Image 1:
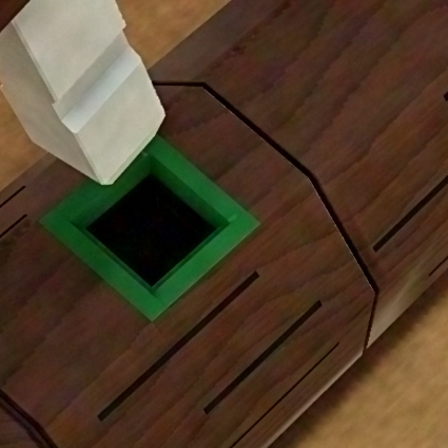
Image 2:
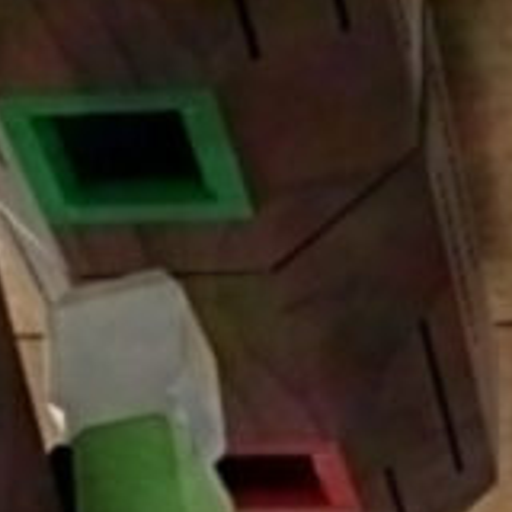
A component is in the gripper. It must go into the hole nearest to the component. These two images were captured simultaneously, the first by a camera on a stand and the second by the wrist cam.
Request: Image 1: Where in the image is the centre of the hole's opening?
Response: (150, 222)

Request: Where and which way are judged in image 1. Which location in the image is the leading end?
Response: (107, 144)

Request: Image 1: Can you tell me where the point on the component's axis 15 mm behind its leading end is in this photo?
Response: (65, 64)

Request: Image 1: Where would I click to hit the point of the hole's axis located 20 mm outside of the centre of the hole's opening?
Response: (143, 137)

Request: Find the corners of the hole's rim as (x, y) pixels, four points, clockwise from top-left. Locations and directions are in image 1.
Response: (74, 221), (149, 158), (224, 224), (151, 288)

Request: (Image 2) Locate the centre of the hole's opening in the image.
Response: (124, 159)

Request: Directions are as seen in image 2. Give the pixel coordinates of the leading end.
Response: (128, 307)

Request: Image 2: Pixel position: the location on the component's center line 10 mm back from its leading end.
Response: (135, 395)

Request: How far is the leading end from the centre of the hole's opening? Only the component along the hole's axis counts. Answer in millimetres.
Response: 18 mm

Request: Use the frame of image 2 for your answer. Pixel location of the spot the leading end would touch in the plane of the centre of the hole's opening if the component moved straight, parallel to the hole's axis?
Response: (150, 139)

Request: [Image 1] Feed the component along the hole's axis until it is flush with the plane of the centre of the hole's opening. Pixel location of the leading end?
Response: (116, 221)

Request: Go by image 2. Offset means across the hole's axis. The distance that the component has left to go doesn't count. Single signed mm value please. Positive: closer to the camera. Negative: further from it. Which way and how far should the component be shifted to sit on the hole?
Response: -4

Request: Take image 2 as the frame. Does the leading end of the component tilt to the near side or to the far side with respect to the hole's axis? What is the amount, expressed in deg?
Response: Far side, 11°

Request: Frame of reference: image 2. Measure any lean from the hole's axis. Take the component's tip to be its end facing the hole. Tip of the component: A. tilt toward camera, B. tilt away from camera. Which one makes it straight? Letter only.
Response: A

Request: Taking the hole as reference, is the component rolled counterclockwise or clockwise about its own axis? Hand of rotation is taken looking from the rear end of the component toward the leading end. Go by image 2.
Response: Counterclockwise

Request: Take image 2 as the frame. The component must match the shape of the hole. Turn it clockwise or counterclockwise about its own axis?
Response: Clockwise

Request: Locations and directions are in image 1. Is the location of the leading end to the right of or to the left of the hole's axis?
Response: Left

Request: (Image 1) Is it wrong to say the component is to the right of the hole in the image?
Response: Yes
